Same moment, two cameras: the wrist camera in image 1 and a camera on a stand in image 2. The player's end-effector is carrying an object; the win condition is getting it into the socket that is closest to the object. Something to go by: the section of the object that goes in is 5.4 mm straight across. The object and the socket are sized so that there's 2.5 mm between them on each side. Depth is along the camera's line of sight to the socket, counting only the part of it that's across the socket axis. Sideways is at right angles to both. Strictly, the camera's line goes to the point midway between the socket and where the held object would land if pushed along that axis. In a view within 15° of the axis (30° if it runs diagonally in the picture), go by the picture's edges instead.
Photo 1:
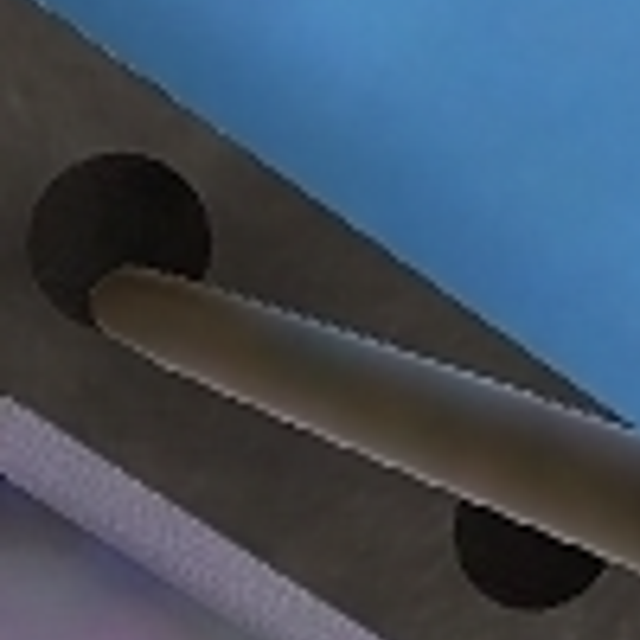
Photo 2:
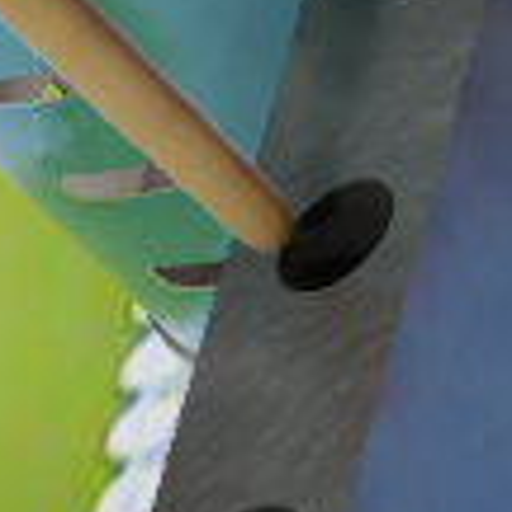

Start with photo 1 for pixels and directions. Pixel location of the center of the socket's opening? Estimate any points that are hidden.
(120, 243)
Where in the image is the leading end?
(118, 299)
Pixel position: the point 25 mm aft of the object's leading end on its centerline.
(259, 352)
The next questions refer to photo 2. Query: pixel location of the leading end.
(282, 239)
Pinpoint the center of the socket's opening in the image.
(335, 235)
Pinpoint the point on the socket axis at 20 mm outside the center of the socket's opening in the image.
(170, 65)
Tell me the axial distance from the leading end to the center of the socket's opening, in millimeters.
2
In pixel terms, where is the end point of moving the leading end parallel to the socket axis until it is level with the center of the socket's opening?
(299, 256)
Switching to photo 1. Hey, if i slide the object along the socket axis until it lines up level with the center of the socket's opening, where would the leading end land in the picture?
(105, 296)
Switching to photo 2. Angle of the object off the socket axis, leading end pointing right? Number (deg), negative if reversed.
1
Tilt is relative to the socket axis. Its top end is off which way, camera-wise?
Away from the camera.
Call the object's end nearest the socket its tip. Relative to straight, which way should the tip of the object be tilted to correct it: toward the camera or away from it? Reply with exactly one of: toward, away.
away
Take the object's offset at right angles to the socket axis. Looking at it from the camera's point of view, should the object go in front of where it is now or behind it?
front
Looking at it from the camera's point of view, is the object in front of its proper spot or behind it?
behind
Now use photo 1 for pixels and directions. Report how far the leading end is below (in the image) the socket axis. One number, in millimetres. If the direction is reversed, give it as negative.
3
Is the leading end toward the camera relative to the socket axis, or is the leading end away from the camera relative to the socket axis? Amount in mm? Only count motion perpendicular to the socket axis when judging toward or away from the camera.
0 mm
